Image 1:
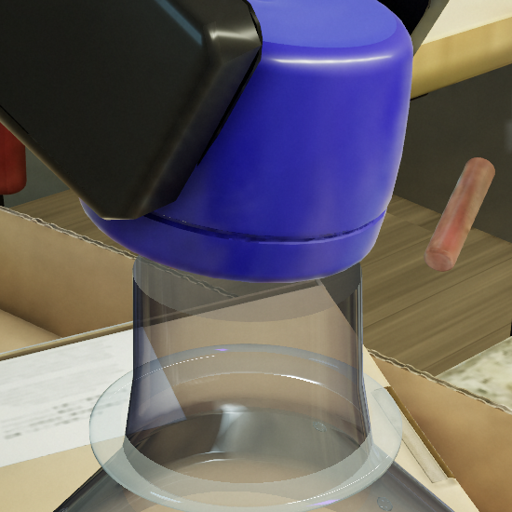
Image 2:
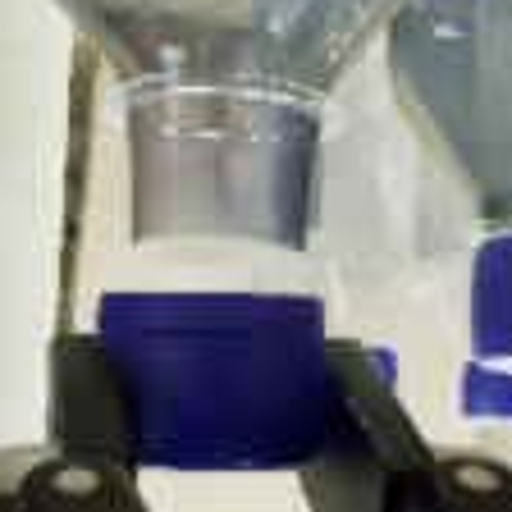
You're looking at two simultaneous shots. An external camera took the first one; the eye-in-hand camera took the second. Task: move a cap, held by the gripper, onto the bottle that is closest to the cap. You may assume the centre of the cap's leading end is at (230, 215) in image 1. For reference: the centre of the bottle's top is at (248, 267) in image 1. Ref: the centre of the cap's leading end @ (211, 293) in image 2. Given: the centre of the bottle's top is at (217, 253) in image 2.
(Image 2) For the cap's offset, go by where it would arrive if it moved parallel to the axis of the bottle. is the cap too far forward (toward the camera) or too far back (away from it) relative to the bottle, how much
too far forward, 1.6 mm

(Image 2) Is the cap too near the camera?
Yes

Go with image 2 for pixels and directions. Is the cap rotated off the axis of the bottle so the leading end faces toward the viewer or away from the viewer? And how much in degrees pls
7 degrees toward

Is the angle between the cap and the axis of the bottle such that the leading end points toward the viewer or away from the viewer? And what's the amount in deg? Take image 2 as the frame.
7 degrees toward

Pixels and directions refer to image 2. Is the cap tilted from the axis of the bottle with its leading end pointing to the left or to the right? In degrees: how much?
3 degrees left

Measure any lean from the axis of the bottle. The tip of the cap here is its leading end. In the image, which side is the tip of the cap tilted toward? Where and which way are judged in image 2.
Left
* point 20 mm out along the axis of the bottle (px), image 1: (247, 73)
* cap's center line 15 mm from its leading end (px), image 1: (250, 69)
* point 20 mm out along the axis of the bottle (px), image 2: (208, 406)
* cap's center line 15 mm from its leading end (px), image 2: (209, 409)
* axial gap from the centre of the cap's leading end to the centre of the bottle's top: 5.6 mm
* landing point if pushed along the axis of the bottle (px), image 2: (213, 250)
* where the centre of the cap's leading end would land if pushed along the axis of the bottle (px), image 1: (230, 266)
